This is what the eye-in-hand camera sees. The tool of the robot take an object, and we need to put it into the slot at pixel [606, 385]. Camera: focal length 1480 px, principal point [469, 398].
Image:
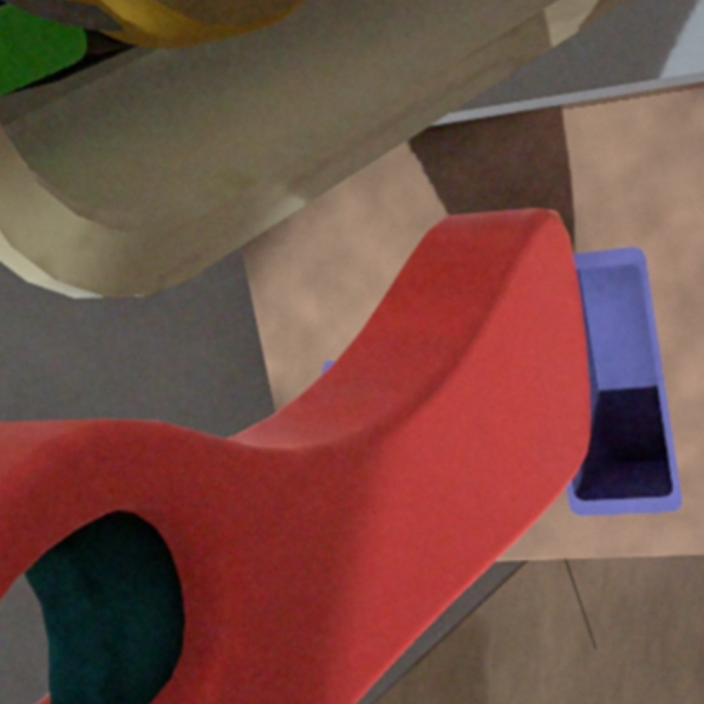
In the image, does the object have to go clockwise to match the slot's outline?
No.
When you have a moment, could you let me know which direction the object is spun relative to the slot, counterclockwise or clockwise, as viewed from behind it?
Clockwise
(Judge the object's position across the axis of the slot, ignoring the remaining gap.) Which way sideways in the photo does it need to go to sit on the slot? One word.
right
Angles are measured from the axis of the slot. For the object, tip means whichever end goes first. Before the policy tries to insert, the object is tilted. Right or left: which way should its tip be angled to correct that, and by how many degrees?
Right, 2 degrees
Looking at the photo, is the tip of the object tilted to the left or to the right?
To the left.
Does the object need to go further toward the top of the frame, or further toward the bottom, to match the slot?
Further toward the bottom
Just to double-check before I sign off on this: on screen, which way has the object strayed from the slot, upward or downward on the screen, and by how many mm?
Upward, 14.8 mm
